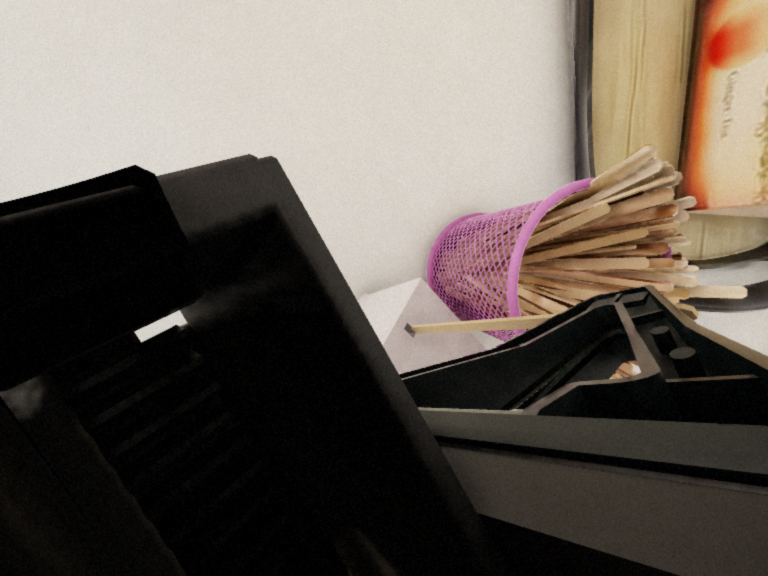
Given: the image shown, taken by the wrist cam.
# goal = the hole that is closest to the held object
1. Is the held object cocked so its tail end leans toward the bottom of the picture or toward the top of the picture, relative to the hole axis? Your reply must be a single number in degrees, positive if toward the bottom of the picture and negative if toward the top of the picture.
3.3
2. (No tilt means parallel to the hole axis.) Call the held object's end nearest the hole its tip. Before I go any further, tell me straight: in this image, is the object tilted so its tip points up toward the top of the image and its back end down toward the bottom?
Yes
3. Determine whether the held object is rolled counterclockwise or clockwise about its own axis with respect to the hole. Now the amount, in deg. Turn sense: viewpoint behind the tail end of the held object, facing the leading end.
Unclear from this view: somewhere between 11.0° clockwise and 21.0° counterclockwise. A closer look or another angle would help.
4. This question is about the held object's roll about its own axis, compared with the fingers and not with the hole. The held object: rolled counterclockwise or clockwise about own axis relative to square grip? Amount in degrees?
Unclear from this view: somewhere between 4.0° clockwise and 29.0° counterclockwise. A closer look or another angle would help.
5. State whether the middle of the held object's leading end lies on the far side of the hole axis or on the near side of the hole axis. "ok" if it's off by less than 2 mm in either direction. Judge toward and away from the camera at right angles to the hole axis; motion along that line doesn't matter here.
Near side
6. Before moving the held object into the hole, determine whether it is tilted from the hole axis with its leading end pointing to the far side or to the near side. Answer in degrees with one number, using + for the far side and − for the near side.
10.7
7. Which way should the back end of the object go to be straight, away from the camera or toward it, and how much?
Away from the camera, 10.7 degrees.
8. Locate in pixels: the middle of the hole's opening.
(410, 330)
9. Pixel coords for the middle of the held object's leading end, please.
(414, 329)
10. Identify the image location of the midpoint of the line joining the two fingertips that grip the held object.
(630, 309)
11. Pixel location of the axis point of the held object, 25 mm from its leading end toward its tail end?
(446, 327)
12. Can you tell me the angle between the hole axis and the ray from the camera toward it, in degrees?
41.8
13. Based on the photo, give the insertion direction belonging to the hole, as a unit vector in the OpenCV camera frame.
[-0.60, 0.20, 0.77]
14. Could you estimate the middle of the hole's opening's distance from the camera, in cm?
17.8 cm
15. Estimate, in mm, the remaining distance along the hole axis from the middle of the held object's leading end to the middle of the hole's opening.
5.6 mm
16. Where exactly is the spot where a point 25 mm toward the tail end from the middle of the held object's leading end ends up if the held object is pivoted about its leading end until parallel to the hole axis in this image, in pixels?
(454, 322)
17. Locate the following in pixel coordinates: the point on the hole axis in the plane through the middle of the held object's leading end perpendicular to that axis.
(418, 329)
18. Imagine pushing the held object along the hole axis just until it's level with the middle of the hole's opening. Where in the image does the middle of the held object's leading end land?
(406, 330)
